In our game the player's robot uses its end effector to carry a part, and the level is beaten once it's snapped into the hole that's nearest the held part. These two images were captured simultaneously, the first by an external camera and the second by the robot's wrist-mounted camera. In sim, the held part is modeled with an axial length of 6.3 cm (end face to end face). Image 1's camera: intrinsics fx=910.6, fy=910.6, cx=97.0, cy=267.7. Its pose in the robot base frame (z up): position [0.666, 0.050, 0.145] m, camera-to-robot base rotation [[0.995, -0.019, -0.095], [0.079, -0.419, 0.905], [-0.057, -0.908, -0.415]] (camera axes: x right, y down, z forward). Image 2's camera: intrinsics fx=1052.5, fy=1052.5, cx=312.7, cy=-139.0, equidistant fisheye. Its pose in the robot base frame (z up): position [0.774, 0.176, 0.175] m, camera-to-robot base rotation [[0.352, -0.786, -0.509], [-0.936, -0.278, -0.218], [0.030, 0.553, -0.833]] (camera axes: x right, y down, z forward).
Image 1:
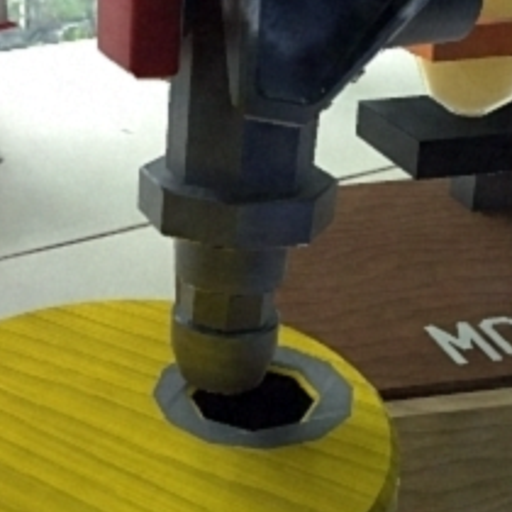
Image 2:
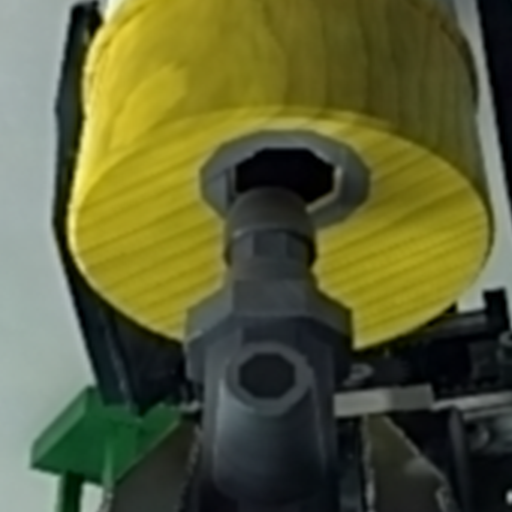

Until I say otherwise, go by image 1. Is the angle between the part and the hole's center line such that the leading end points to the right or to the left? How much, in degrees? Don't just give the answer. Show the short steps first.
Leading end at [220, 373]
20 mm back along its center line: [234, 208]
If it were straight, that would be at [220, 210]
The difference has a component of 14.5 px to the right
At about 9.6 px/mm, that's 14.5 / 9.6 = 1.5 mm
Its back end leans asin(1.5 / 20) = 4° that way, so its leading end points to the left
Answer: Left, 4°
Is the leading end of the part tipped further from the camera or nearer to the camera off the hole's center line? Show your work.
Leading end at [220, 373]
20 mm back along its center line: [234, 208]
If it were straight, that would be at [220, 210]
The difference has a component of 2.5 px further from the camera
At about 3.43 px/mm, that's 2.5 / 3.43 = 0.7 mm
Its back end leans asin(0.7 / 20) = 2° that way, so its leading end points nearer to the camera
Answer: Nearer
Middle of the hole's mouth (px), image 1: [252, 391]
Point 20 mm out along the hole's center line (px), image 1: [254, 228]
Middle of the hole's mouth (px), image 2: [284, 184]
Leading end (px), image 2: [270, 210]
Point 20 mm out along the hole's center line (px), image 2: [286, 315]
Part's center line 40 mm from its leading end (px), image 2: [269, 482]
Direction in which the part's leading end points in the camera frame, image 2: [-0.03, -0.48, 0.88]
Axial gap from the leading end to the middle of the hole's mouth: 1.8 mm
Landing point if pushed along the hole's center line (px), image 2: [269, 199]
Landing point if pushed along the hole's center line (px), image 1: [220, 387]
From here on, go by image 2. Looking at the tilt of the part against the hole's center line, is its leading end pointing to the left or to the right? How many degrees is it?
0°
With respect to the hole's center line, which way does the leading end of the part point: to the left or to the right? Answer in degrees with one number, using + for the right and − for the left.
0
